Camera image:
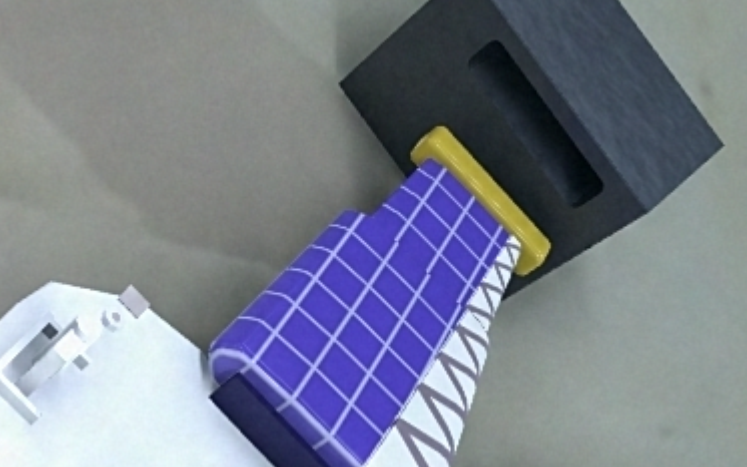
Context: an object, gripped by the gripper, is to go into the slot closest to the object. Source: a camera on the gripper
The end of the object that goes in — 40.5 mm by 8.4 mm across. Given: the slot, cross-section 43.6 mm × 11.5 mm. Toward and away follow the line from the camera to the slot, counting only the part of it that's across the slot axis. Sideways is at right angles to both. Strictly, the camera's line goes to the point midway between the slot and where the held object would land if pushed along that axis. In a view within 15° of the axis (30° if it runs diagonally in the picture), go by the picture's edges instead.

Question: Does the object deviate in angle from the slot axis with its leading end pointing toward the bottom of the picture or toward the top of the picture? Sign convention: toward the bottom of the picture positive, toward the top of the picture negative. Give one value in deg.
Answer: -10
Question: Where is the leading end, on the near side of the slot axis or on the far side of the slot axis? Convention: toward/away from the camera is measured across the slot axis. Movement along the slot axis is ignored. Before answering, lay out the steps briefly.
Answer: Leading end at [486, 192], slot at [534, 125]
Gap along the axis ≈ 7.5 mm
Pushed straight in, it lands at [502, 180]
Its miss has a component of 58.9 px to the far side
Scale that way ≈ 3.5 px/mm
Offset = 58.9 / 3.5 = 16.8 mm
Answer: Far side
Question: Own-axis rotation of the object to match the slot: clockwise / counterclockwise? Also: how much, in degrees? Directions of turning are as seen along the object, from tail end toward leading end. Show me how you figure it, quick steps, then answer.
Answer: Across its leading end, its midline runs from [430, 130] to [541, 253]
Matched to the slot, that would run from [431, 130] to [541, 253]
So it's rolled about 1° counterclockwise
Answer: Clockwise, 1 deg
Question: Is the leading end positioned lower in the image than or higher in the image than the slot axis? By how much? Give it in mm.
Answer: Lower, 6.0 mm
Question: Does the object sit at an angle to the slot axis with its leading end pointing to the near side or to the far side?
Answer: Far side
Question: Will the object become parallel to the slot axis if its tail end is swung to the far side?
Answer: Yes
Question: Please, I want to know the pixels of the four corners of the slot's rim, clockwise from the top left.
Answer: [464, 63], [496, 36], [607, 188], [572, 211]
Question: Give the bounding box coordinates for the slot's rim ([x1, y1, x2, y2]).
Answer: [464, 36, 607, 211]
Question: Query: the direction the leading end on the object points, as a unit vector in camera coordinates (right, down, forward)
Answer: [0.43, -0.53, 0.73]
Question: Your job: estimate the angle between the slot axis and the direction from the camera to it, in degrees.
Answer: 36 deg
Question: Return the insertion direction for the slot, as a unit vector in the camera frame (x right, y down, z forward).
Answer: [0.66, -0.48, 0.58]
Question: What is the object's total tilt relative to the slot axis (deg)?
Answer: 16 deg
